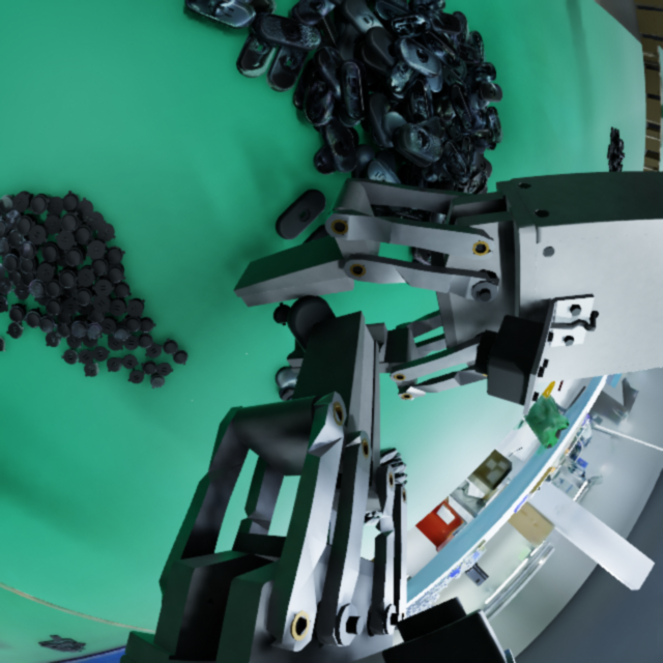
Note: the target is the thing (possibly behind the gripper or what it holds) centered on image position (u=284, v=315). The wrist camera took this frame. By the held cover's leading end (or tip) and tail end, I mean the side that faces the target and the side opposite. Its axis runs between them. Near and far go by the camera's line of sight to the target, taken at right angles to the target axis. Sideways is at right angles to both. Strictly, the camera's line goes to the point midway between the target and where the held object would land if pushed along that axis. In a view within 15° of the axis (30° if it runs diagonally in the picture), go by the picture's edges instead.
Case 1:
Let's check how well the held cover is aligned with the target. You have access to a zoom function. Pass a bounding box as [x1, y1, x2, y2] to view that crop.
[240, 260, 370, 390]
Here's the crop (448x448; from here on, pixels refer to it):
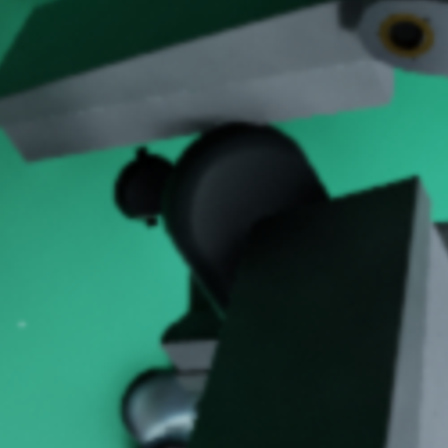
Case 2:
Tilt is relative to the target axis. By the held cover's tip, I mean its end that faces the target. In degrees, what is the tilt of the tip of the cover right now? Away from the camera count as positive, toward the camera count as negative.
+5°
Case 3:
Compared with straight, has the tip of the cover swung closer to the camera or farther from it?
farther
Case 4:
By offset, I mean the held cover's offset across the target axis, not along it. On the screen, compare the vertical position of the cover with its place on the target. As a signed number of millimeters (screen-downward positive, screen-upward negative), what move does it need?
+4.3 mm
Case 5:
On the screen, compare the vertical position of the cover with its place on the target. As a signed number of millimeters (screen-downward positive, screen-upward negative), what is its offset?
-4.3 mm
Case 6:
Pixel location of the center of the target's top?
[152, 192]
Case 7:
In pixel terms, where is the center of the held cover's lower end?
[275, 261]
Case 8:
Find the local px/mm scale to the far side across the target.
5.1
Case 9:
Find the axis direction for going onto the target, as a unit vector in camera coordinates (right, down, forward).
[-0.54, -0.42, 0.73]
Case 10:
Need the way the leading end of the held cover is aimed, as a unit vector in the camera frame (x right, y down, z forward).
[-0.49, -0.38, 0.78]
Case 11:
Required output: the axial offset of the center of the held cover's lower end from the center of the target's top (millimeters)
34.8 mm
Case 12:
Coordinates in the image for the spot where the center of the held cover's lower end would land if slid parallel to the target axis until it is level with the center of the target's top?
[163, 167]
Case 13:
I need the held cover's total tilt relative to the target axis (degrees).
5°
